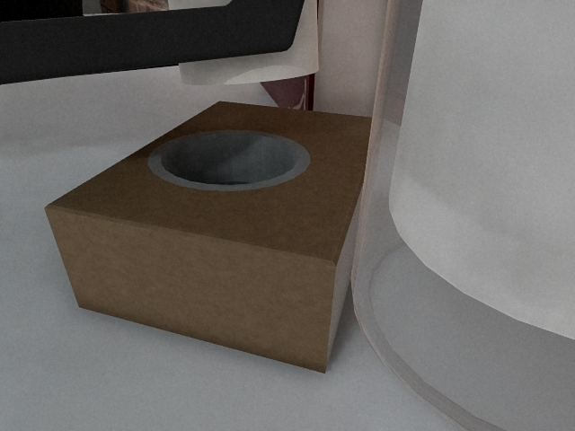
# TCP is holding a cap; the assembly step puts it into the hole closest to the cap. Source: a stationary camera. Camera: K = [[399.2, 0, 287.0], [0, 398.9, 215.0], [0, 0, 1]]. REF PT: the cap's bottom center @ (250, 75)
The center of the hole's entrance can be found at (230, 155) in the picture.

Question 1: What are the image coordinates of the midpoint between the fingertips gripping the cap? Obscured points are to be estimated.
(285, 27)
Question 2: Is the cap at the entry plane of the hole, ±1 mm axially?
no
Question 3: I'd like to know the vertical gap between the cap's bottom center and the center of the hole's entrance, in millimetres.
20
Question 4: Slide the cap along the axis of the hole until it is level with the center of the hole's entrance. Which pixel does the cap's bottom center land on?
(252, 144)
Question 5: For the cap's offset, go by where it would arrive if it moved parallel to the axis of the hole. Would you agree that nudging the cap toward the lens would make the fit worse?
No
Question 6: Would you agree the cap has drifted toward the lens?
No
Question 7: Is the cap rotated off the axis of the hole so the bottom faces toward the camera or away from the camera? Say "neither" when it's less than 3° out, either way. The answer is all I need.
toward
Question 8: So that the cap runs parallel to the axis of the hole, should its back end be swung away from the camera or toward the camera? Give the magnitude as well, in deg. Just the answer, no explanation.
7° toward
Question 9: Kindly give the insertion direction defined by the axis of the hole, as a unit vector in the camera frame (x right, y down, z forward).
[-0.02, 0.85, 0.52]
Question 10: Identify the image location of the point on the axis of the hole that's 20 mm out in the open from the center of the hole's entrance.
(225, 83)
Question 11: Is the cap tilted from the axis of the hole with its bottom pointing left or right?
right
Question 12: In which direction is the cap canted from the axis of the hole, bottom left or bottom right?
right
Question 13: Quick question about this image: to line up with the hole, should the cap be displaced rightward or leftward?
It should be displaced leftward.
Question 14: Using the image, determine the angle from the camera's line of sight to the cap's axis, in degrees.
84
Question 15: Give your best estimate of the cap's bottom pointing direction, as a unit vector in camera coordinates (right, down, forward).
[0.08, 0.90, 0.43]
